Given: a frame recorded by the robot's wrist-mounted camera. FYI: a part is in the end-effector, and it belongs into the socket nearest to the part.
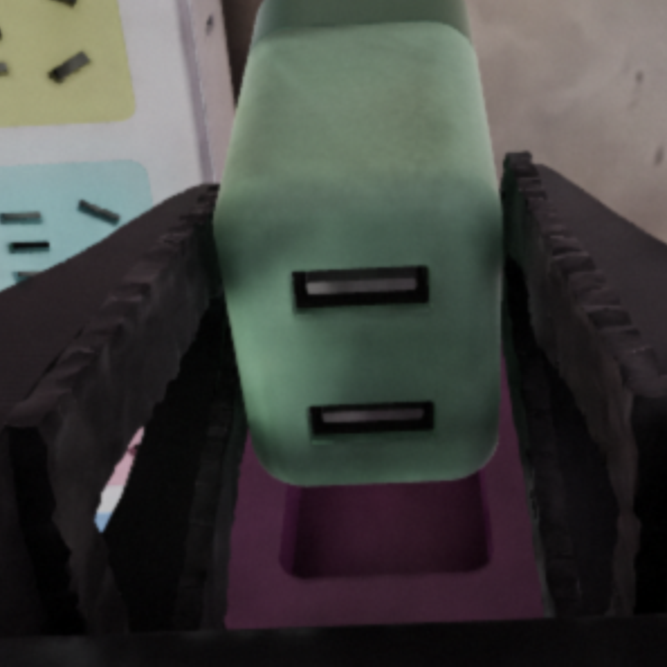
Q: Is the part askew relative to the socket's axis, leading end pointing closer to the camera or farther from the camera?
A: Farther
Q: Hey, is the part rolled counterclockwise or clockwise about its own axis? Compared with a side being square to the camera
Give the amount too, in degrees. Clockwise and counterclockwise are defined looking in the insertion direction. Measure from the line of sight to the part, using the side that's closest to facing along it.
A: Clockwise, 3°
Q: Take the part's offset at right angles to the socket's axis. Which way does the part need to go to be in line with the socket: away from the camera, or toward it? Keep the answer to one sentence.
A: It needs to go away from the camera.
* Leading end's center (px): (378, 345)
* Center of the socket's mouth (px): (385, 445)
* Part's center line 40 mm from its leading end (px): (357, 74)
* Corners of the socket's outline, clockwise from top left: (302, 350), (469, 342), (496, 570), (276, 579)
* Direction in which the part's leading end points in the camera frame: [0.05, 0.84, 0.54]
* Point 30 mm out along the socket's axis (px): (373, 276)
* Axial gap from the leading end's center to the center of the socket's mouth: 26.3 mm
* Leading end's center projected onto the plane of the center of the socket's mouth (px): (389, 498)
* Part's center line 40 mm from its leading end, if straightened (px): (356, 54)
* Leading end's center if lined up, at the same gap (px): (375, 298)
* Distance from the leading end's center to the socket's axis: 10.3 mm
